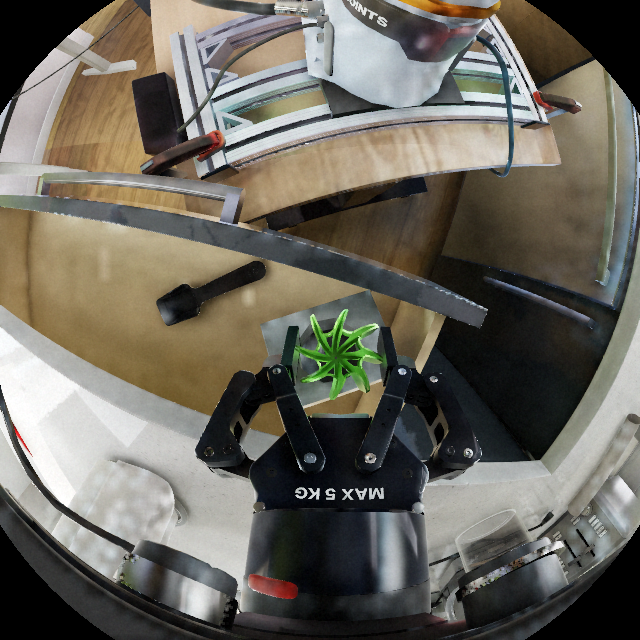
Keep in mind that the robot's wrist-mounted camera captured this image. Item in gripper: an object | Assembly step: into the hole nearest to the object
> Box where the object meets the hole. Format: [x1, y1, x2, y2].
[260, 280, 420, 440]
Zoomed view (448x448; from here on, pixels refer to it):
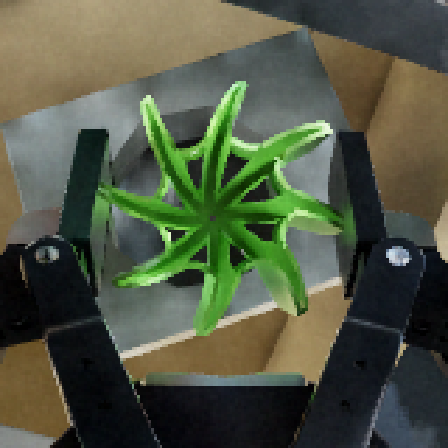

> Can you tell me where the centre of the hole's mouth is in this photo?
(195, 194)

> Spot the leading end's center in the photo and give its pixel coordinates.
(212, 218)

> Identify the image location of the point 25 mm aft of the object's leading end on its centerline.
(218, 213)

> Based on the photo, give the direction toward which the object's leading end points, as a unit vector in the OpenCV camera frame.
[0.01, 0.20, 0.98]

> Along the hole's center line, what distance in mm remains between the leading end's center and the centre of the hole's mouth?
Can't tell exactly when looking along the axis: roughly 0 to 19 mm. A side view would settle it.

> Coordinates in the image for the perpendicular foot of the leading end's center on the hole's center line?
(195, 181)

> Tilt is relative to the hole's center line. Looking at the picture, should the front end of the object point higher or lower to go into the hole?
lower

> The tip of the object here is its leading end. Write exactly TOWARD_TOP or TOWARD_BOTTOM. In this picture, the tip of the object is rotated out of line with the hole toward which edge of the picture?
TOWARD_TOP

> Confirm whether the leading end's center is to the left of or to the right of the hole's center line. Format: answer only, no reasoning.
Right

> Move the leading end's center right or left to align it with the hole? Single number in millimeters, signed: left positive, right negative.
5

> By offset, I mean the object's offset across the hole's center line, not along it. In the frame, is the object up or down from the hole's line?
It's down from the line in the frame.

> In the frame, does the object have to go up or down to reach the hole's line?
It has to go up in the frame.
